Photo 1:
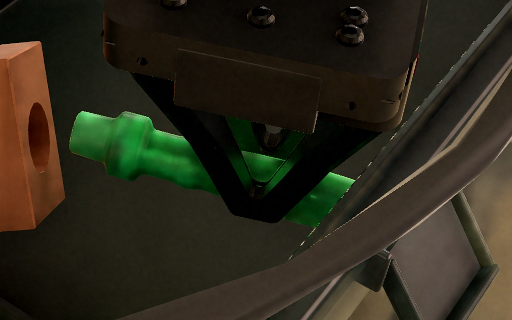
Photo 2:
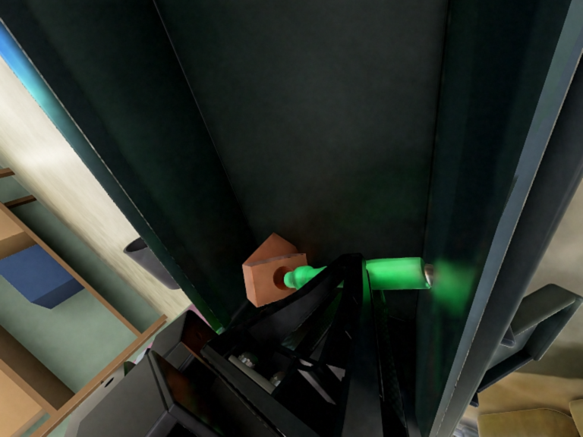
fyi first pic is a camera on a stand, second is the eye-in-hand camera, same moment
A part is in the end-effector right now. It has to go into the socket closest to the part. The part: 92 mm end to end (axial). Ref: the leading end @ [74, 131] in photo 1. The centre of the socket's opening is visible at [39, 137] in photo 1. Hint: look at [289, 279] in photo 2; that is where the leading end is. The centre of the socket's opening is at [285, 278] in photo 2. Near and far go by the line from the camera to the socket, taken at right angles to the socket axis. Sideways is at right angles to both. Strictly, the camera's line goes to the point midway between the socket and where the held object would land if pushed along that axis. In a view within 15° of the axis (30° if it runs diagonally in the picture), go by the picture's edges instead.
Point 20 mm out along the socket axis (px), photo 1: [105, 131]
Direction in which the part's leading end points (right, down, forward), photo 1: [-0.97, -0.26, 0.02]
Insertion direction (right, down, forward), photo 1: [-0.98, 0.08, 0.16]
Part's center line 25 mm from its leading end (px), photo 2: [315, 278]
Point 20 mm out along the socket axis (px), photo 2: [295, 281]
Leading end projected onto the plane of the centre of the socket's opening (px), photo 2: [283, 278]
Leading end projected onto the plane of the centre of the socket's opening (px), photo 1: [38, 134]
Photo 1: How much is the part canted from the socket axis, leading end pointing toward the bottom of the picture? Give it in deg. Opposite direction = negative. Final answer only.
-20
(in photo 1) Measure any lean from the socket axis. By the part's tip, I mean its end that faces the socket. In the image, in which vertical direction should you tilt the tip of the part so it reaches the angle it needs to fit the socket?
Down
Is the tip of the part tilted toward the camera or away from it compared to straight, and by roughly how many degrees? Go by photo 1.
Toward the camera, 7°
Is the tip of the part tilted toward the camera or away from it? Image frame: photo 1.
toward
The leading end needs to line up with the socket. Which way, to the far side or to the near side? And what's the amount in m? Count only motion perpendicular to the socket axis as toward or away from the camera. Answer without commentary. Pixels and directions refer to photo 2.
0.0009 m to the far side
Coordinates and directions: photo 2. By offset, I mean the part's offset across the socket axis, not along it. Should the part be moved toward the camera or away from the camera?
away from the camera
